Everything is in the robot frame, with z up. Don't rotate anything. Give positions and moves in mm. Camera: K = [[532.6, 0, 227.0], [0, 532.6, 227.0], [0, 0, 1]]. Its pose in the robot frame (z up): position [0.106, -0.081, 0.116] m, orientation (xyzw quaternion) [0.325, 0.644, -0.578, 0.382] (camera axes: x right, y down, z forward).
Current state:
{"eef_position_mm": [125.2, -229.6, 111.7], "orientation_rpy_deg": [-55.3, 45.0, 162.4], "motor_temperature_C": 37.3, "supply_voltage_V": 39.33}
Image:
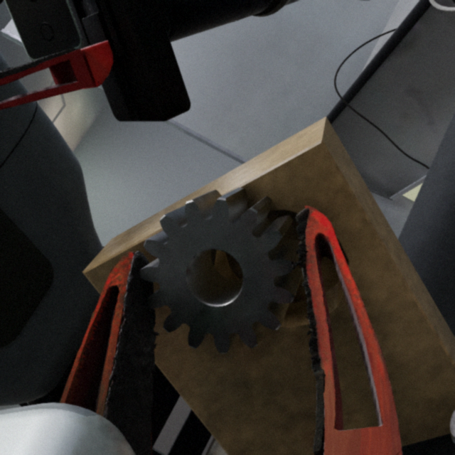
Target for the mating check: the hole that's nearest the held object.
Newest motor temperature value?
37.3 C
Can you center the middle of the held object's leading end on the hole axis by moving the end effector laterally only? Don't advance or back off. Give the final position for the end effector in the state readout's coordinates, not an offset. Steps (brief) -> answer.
Now at [125.2, -229.6, 111.7]
Move by [0.1, 0.0, -15.4]
x: 125.2 + 0.1 = 125.3
y: -229.6 + 0.0 = -229.6
z: 111.7 - 15.4 = 96.3
Answer: [125.3, -229.6, 96.3]
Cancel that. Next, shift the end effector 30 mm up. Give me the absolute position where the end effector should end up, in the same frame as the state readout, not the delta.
[125.2, -229.6, 141.7]
